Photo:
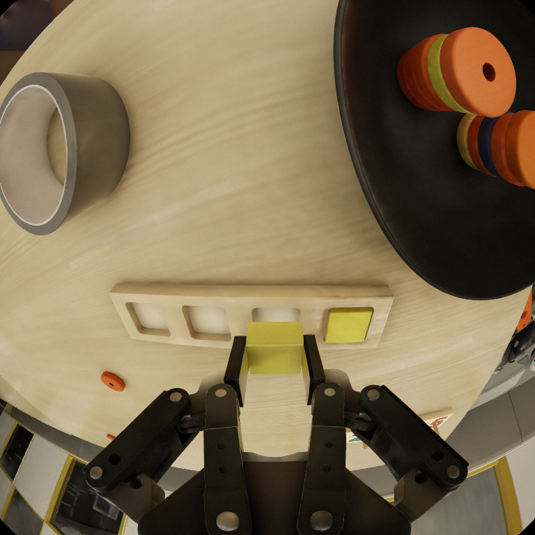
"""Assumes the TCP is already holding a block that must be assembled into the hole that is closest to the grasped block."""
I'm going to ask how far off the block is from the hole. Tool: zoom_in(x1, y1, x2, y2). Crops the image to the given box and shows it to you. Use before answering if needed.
zoom_in(220, 240, 350, 370)
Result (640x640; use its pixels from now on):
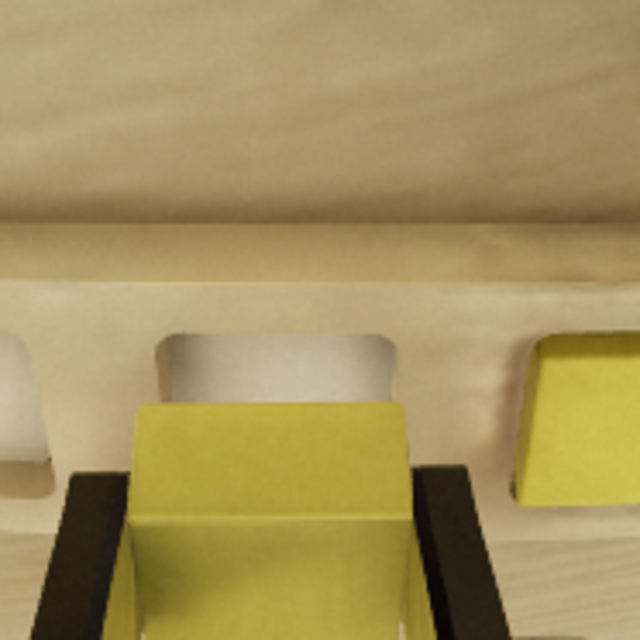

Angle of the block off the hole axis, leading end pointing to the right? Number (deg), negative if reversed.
-3.3

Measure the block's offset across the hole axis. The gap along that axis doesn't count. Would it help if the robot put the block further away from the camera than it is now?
Yes

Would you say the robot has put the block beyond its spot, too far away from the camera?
No

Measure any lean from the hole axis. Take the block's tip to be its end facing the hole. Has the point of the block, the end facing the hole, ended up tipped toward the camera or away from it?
Toward the camera

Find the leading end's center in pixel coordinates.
(270, 480)

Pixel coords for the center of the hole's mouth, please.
(279, 427)

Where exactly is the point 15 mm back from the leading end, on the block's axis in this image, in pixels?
(271, 581)

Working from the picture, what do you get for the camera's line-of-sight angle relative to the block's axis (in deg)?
51.7°

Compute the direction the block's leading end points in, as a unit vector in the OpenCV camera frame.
[0.01, -0.59, 0.81]

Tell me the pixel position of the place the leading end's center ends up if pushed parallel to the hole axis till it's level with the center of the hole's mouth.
(279, 354)

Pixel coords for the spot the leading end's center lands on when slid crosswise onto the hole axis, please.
(270, 552)
